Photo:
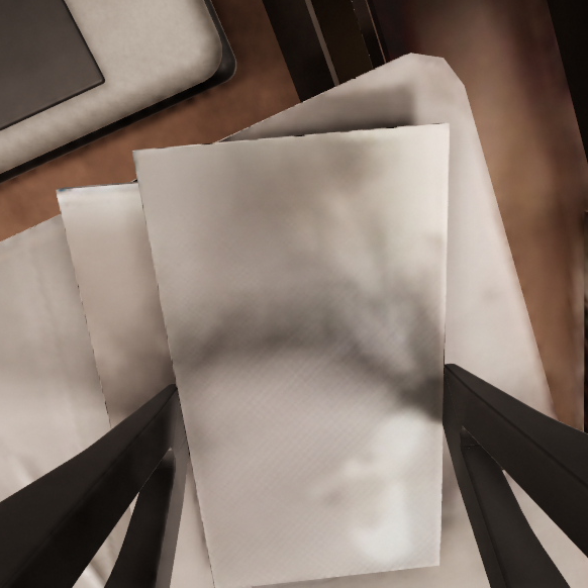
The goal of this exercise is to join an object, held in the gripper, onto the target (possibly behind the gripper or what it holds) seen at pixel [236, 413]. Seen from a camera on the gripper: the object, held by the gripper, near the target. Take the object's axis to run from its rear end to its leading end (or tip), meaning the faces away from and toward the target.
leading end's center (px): [312, 387]
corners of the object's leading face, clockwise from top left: [135, 149], [445, 122], [437, 555], [215, 580]
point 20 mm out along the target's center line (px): [231, 473]
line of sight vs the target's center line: 35.6°
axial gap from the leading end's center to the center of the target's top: 3.3 mm
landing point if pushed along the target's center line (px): [310, 380]
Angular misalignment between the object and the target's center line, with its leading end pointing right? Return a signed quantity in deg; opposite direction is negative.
1.0
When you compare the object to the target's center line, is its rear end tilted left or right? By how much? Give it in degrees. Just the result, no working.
left, 1.0°
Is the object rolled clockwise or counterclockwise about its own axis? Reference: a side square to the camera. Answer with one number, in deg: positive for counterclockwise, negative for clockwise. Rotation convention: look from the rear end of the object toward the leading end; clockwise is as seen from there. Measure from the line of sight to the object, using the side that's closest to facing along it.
-3.4
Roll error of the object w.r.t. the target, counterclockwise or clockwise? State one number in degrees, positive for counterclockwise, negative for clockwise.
0.6
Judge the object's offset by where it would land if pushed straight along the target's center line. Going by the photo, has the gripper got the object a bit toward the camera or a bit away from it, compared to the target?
A bit toward the camera, 8.0 mm.
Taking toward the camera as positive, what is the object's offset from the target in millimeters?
8.0 mm
